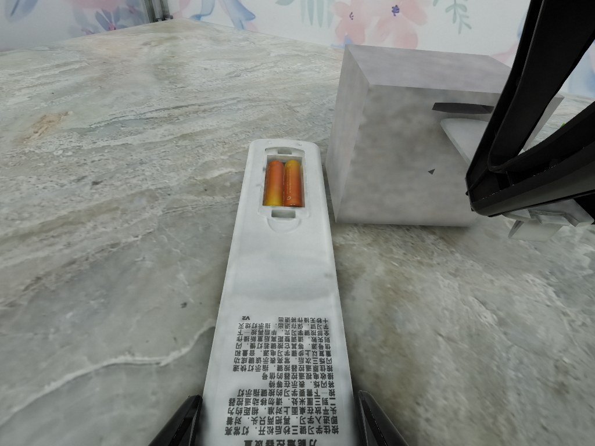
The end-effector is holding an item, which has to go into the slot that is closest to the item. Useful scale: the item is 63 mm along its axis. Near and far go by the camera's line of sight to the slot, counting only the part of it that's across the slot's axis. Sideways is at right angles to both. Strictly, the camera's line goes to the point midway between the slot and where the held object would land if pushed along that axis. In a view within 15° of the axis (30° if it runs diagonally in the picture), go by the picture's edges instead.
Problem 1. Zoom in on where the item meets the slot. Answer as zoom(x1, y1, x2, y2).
zoom(365, 70, 595, 300)
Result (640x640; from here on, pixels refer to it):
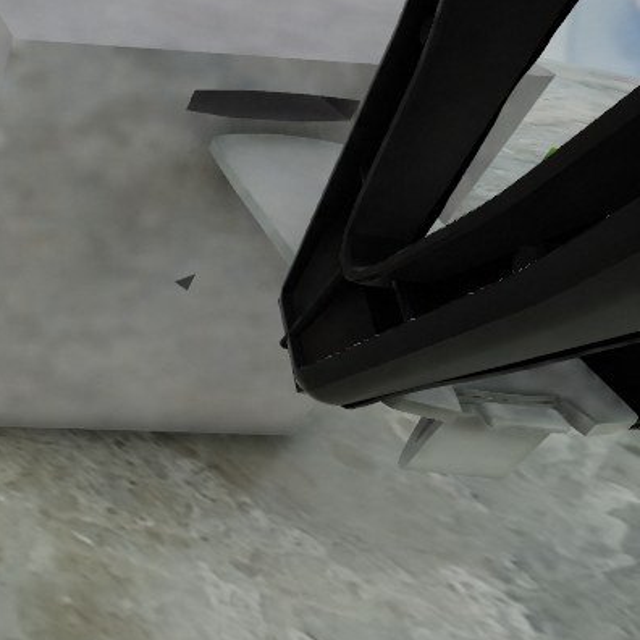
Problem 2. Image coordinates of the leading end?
(283, 142)
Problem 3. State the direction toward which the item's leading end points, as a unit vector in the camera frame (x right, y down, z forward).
[0.06, -0.70, 0.71]
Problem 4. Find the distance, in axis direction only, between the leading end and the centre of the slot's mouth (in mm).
2 mm
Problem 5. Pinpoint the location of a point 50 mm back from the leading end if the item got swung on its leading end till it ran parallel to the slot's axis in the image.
(496, 350)
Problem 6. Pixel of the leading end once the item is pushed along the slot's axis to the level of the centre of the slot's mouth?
(276, 135)
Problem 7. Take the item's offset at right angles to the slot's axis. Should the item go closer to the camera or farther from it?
Closer
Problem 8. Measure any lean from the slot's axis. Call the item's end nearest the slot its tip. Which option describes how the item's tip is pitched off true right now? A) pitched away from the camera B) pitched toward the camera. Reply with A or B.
A
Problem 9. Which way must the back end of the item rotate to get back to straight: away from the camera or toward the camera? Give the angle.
Away from the camera, 5°
